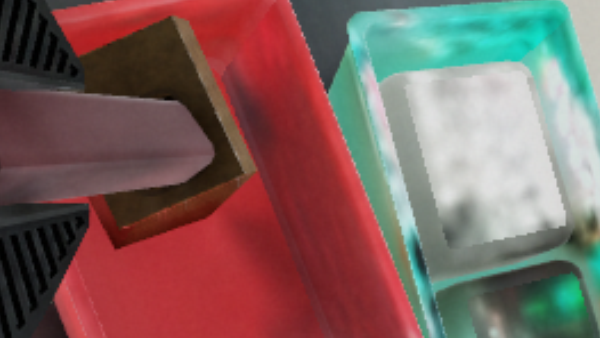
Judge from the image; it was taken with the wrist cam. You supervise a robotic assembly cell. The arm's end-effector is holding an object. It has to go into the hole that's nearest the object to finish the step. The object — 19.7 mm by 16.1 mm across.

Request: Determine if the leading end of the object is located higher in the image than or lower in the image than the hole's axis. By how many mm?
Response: 0 mm
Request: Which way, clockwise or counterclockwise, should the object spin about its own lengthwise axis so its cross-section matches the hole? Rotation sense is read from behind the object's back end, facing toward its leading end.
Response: Clockwise
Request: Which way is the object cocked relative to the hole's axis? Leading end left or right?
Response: Right
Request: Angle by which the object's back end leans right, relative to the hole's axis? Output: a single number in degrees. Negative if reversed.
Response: -6
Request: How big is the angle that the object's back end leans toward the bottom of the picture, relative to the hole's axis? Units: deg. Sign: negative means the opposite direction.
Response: -1
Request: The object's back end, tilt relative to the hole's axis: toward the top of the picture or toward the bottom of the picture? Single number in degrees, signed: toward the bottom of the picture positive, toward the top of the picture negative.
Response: -1
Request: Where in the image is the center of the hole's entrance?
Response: [156, 142]
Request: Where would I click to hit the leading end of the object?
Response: [175, 143]
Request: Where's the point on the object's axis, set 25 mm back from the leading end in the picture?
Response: [139, 143]
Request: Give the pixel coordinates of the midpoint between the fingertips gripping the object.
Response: [13, 147]
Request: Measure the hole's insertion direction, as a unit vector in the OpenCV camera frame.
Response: [-0.04, -0.11, 0.99]
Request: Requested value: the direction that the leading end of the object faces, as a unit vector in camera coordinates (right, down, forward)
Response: [0.07, -0.10, 0.99]
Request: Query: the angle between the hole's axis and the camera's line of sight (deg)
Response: 15
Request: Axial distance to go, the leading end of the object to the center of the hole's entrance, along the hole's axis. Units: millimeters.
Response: Can't tell exactly when looking along the axis: probably 0 to 17 mm. A look from the side would help.
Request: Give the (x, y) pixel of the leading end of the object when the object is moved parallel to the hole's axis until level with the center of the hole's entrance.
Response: [178, 142]
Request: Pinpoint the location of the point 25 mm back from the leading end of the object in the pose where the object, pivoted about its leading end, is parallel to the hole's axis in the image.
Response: [150, 144]
